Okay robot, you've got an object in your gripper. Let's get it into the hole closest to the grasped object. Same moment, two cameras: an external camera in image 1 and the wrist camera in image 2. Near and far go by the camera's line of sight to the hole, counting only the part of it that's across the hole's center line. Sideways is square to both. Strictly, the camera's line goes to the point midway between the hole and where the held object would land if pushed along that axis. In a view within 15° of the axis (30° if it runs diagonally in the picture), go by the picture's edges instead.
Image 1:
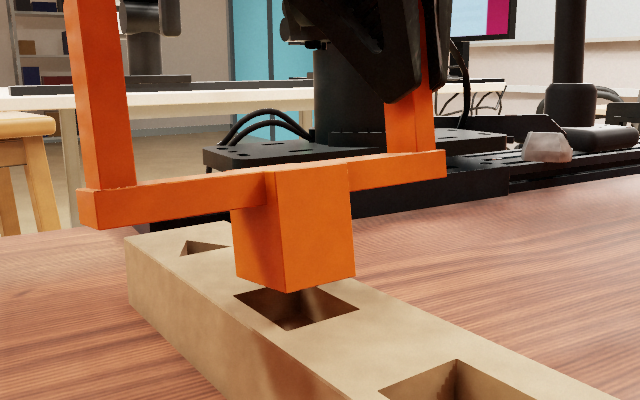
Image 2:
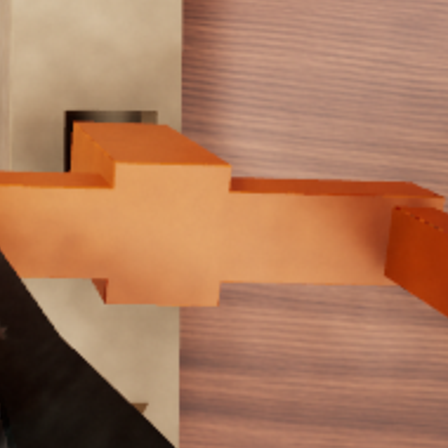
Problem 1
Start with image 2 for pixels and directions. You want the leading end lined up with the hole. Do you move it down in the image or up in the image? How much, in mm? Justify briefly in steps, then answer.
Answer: Leading end at [115, 180], hole at [110, 169]
Gap along the axis ≈ 6.8 mm
Pushed straight in, it lands at [106, 174]
Its miss has a component of 6.5 px down in the image
Scale that way ≈ 4.04 px/mm
Offset = 6.5 / 4.04 = 1.6 mm
Answer: Up, 1.6 mm

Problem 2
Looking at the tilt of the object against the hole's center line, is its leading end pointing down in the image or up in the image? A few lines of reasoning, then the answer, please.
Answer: Leading end at [115, 180]
50 mm back along its center line: [218, 289]
If it were straight, that would be at [220, 247]
The difference has a component of 37.5 px down in the image
At about 6.44 px/mm, that's 37.5 / 6.44 = 5.8 mm
Its back end leans asin(5.8 / 50) = 7° that way, so its leading end points up in the image
Answer: Up

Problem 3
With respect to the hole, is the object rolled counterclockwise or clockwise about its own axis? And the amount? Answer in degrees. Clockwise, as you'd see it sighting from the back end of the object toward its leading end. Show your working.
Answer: Across its leading end, its midline runs from [111, 237] to [120, 122]
Matched to the hole, that would run from [112, 237] to [118, 122]
So it's rolled about 1° clockwise
Answer: Clockwise, 1°

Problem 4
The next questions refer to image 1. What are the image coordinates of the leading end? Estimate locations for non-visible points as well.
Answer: [294, 276]

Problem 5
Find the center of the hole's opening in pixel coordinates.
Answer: [294, 302]

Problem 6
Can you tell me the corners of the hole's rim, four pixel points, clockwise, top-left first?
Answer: [232, 295], [300, 278], [360, 309], [286, 331]

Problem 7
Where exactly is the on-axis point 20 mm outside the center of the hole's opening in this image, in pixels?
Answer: [293, 232]

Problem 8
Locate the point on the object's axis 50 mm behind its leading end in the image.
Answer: [277, 93]

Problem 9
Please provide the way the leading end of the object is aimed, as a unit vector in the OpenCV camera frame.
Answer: [0.08, 0.99, 0.11]

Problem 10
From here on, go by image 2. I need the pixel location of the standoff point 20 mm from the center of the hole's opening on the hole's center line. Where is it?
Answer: [140, 187]

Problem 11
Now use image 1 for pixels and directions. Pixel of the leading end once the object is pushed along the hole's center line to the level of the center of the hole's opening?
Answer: [294, 299]

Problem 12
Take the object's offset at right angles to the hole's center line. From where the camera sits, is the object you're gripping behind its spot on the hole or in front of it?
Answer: Behind
